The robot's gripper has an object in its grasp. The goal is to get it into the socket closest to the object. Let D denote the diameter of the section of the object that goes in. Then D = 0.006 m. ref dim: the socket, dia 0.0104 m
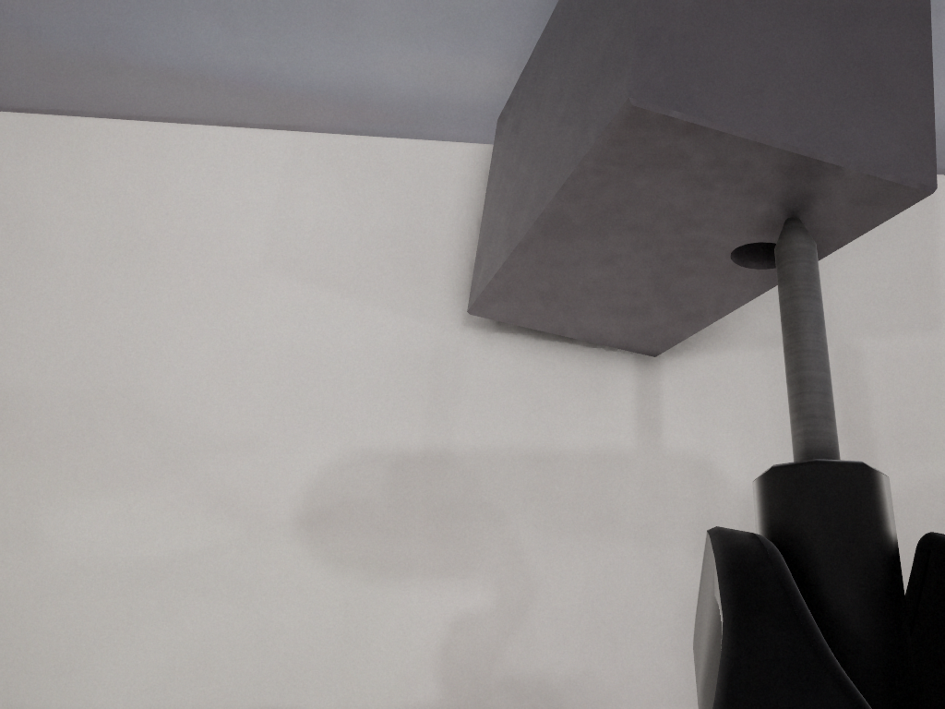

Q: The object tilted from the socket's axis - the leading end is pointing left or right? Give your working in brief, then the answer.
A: Leading end at [792, 219]
50 mm back along its center line: [825, 546]
If it were straight, that would be at [783, 545]
The difference has a component of 41.5 px right
At about 8.06 px/mm, that's 41.5 / 8.06 = 5.1 mm
Its back end leans asin(5.1 / 50) = 6° that way, so its leading end points left
So: left
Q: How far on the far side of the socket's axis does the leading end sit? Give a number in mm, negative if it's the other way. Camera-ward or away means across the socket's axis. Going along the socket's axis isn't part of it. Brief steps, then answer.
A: Leading end at [792, 219], socket at [761, 256]
Gap along the axis ≈ 0.4 mm
Pushed straight in, it lands at [792, 216]
Its miss has a component of 39.1 px to the near side
Scale that way ≈ 2.87 px/mm
Offset = 39.1 / 2.87 = 13.6 mm
So: -13.6
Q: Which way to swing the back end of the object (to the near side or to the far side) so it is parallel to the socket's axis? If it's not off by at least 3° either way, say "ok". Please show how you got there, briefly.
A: If it were straight, the object would be seen about 61° from end-on
It's seen about 60° from end-on
Its back end leans 61 - 60 = 1° to the near side, so its leading end points to the far side
So: ok
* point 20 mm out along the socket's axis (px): [757, 366]
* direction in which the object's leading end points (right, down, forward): [0.05, -0.93, 0.37]
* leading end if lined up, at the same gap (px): [761, 258]
